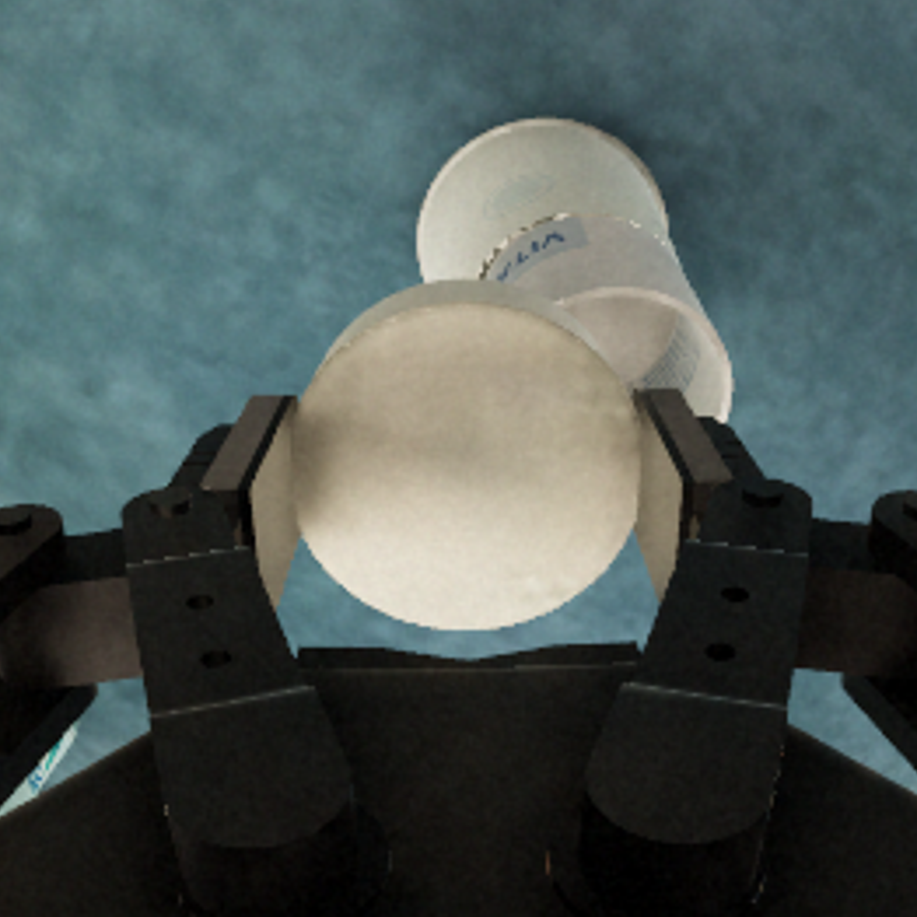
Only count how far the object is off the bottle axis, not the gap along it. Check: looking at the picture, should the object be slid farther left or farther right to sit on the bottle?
Farther right

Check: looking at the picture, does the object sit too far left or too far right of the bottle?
Too far left

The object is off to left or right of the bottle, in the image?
Left

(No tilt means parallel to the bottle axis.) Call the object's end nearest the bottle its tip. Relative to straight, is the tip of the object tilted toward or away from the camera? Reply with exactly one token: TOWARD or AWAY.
AWAY

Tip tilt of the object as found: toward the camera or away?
As found, the tip is tilted 9° away from the camera.

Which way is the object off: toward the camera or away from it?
Toward the camera, 14.2 mm.

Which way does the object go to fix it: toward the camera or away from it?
Away from the camera, 14.2 mm.

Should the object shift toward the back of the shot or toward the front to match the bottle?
Toward the back
